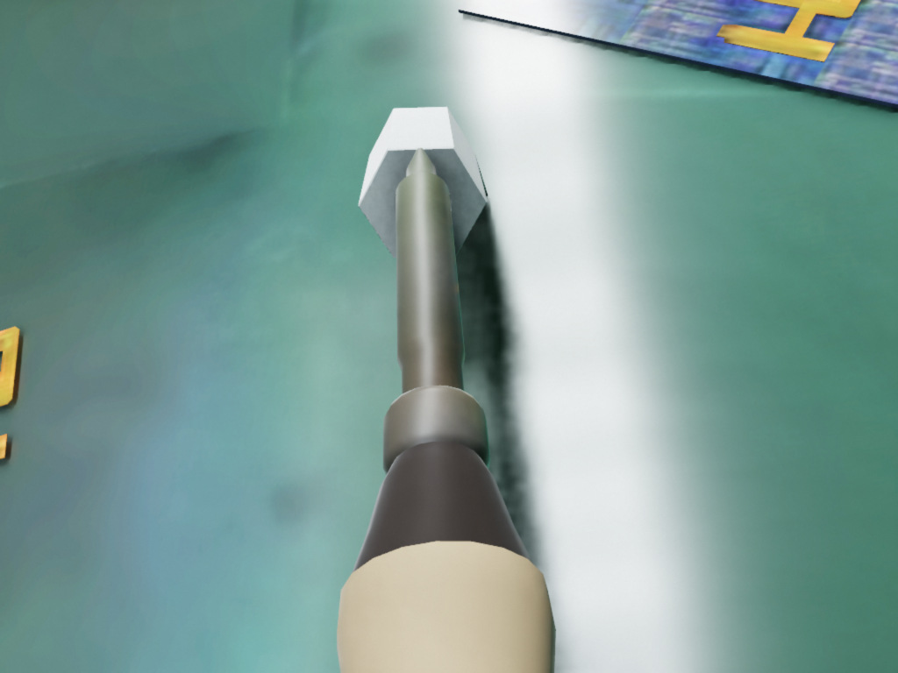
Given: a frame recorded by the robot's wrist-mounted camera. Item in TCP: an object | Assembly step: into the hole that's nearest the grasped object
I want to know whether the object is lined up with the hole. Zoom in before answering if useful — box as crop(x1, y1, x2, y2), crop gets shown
crop(320, 30, 570, 280)
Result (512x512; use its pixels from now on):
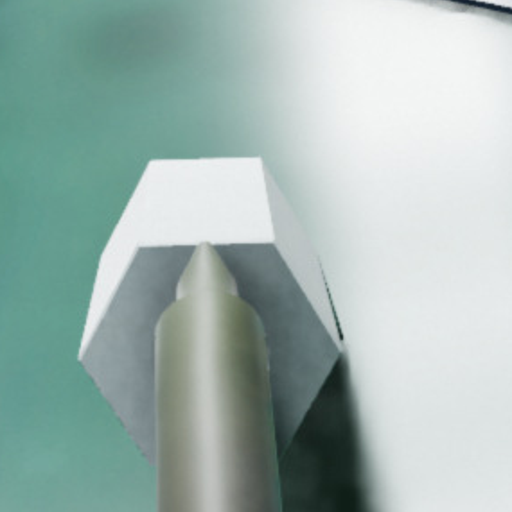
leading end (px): (204, 247)
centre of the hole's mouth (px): (210, 356)
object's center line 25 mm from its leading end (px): (215, 448)
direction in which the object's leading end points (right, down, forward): [-0.05, -0.69, 0.72]
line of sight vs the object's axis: 32°
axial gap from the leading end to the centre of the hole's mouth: 1 mm
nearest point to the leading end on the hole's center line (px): (210, 359)
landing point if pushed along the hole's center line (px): (204, 245)
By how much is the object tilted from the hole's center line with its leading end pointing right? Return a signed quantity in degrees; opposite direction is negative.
-1
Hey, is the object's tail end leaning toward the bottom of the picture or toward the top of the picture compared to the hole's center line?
down
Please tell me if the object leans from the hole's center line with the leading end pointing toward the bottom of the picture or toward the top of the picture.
up
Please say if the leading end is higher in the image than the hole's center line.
yes
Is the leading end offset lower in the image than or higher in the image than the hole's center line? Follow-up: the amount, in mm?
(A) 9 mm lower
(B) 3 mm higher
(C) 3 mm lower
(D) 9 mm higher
D
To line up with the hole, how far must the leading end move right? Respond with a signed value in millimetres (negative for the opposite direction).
0
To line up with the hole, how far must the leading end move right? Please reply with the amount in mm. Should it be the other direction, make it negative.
0
